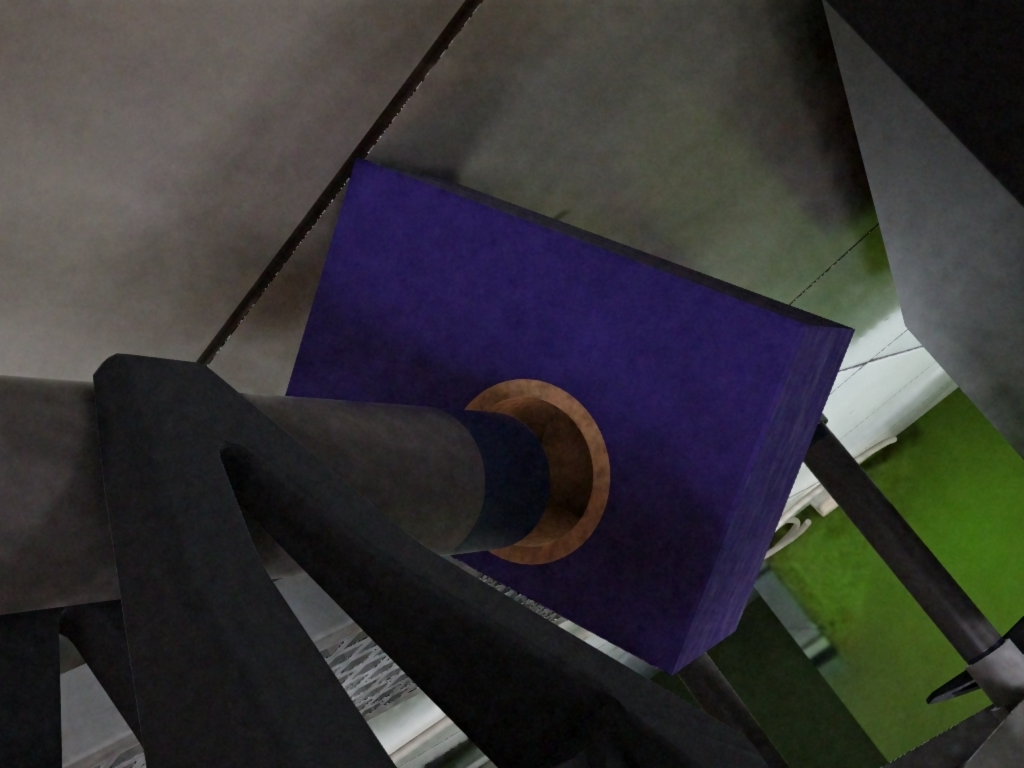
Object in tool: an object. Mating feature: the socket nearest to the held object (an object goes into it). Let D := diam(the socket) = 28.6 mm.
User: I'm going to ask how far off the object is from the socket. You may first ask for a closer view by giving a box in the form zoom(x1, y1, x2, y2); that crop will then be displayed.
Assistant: zoom(310, 280, 790, 760)
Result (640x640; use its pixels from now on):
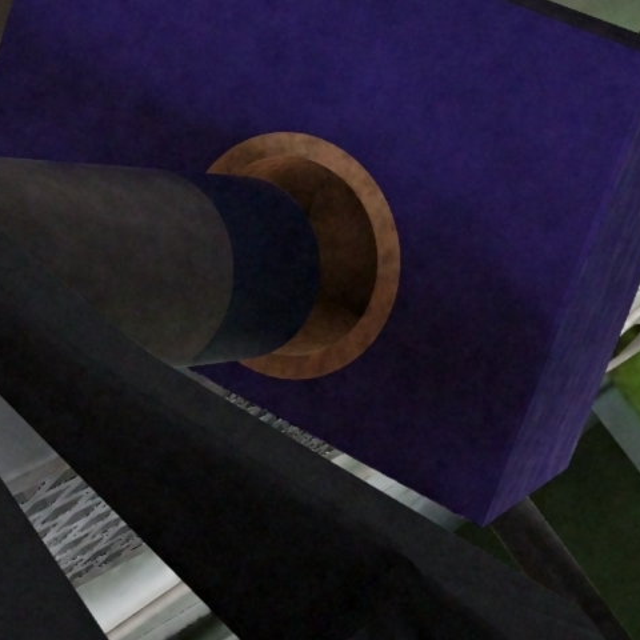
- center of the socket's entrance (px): (286, 255)
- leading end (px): (241, 267)
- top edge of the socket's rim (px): (266, 157)
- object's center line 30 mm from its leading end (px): (108, 270)
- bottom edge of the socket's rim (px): (305, 354)
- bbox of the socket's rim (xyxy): [200, 155, 377, 355]
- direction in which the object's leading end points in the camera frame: [0.49, 0.06, 0.87]
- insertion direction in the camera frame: [0.47, -0.02, 0.88]
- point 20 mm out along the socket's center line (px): (216, 269)
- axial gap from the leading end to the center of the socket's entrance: 18.6 mm
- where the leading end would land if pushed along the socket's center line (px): (305, 254)
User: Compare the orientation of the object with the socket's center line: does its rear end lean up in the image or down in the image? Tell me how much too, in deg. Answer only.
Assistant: up, 5°
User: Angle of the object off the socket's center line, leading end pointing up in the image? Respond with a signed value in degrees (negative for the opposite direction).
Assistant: -5
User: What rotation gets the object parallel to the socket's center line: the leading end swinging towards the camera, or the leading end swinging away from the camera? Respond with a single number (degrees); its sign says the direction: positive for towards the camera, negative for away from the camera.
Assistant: 0
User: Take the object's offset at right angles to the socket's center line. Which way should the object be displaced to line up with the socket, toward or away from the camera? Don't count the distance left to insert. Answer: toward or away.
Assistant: away
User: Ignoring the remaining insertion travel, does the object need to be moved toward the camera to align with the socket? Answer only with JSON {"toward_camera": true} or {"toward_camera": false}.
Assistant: {"toward_camera": false}
